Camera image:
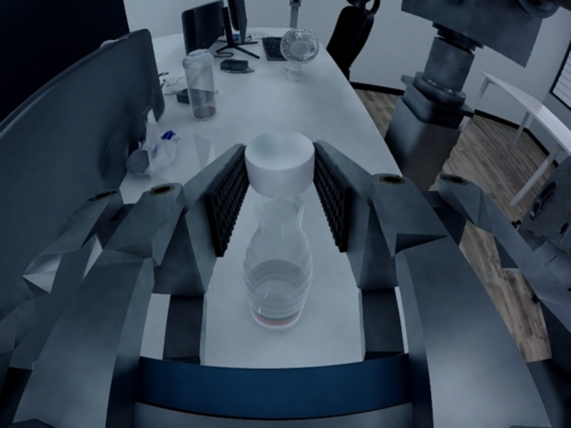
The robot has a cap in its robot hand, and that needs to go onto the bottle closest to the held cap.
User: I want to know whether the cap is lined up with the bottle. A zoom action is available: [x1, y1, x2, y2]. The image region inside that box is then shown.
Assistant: [240, 120, 360, 240]
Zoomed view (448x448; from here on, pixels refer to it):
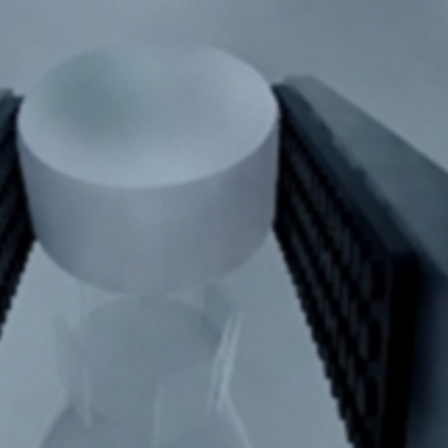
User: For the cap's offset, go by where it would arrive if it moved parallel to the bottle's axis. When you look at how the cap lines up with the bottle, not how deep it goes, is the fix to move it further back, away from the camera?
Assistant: No
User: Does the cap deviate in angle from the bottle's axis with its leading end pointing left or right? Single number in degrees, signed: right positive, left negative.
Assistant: +5
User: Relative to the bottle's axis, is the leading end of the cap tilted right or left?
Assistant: Right
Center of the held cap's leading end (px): (153, 215)
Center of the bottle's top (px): (147, 312)
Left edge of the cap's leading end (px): (35, 216)
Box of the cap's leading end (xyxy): [35, 143, 272, 301]
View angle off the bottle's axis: 41°
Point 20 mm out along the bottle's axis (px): (153, 213)
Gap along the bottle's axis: 16 mm
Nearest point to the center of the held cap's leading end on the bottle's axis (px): (151, 234)
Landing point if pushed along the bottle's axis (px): (149, 292)
